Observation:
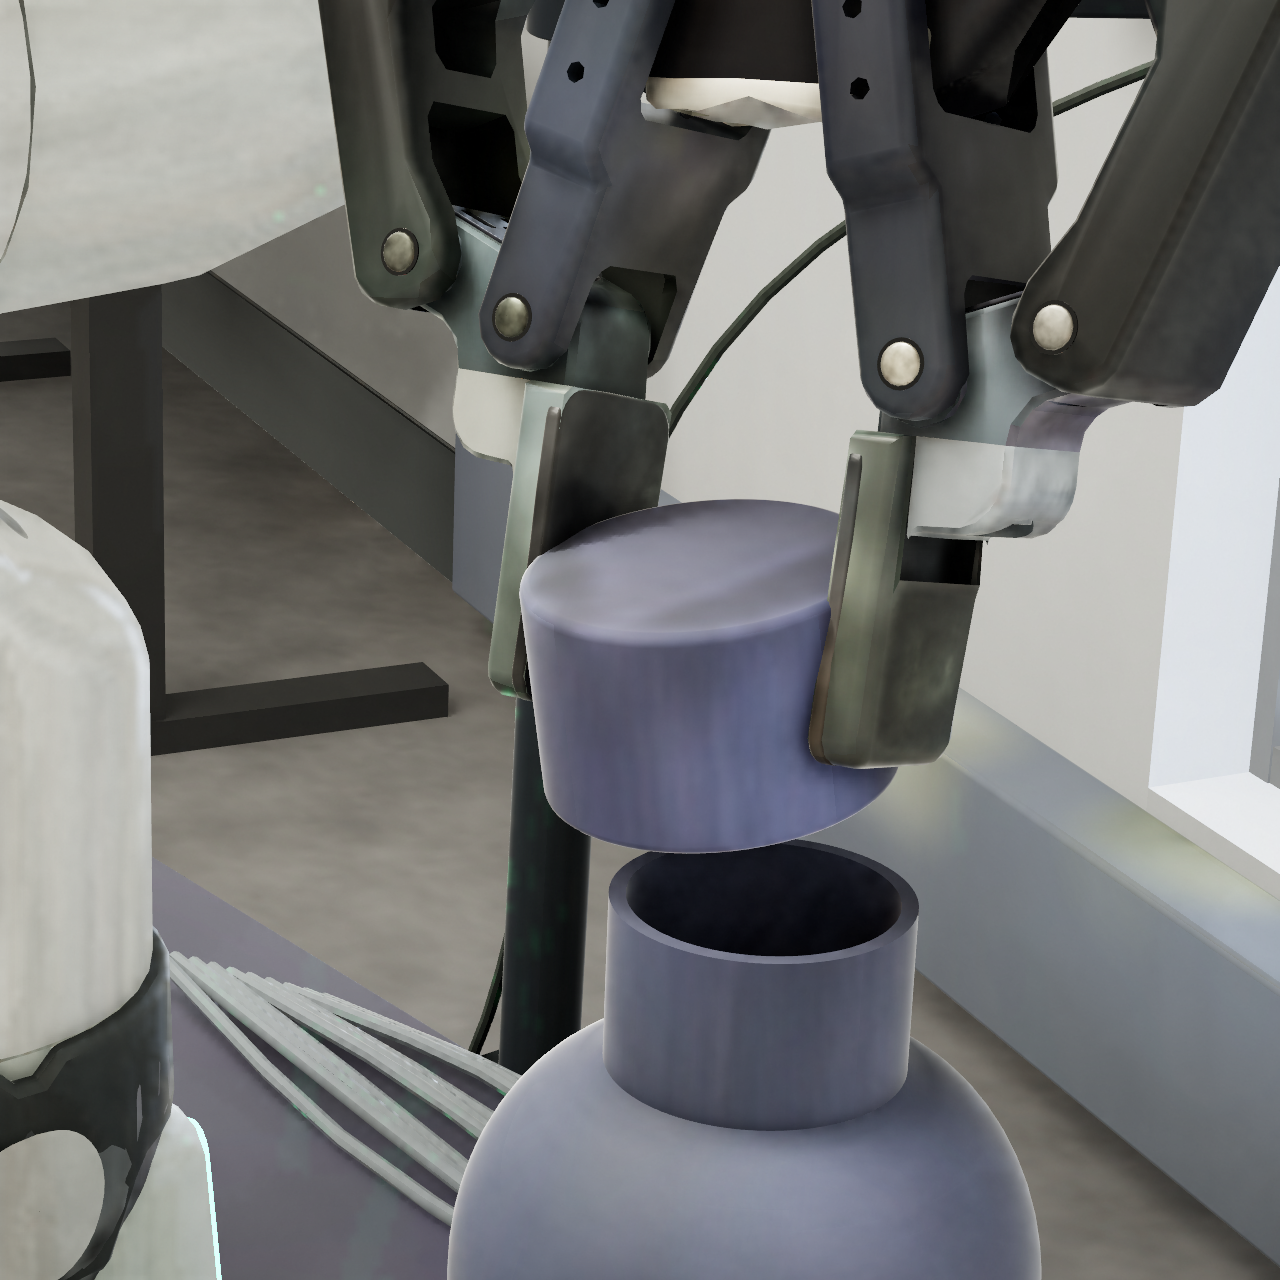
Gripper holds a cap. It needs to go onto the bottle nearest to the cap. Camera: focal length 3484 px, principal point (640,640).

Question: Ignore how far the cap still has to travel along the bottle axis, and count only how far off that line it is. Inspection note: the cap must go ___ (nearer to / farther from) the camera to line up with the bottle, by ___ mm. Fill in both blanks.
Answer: Nearer to, 8.6 mm
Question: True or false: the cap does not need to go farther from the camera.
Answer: True
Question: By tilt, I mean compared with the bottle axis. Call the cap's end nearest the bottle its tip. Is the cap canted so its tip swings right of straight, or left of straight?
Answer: Right
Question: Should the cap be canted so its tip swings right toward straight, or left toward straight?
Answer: Left
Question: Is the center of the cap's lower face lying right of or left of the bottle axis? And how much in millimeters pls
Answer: left, 5.6 mm
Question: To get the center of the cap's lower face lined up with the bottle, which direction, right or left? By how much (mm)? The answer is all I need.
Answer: right, 5.6 mm
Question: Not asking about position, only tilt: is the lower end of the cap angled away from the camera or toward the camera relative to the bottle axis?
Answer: away
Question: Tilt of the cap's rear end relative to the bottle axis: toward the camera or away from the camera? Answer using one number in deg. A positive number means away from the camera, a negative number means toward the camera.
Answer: -4
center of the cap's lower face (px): (722,775)
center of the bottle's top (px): (763,897)
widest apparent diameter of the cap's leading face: 358 px
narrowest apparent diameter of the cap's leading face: 154 px
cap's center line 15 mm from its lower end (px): (710,659)
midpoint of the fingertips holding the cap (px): (713,739)
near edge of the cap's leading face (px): (718,856)
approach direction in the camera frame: [-0.04, 0.94, 0.34]
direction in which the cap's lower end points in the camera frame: [0.10, 0.91, 0.39]
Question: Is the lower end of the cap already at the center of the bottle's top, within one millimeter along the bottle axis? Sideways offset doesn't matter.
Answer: no
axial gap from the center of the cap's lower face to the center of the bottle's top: 11.7 mm
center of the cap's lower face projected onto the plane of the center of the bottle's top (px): (718,865)
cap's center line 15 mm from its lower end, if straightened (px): (728,656)
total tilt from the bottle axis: 9 degrees
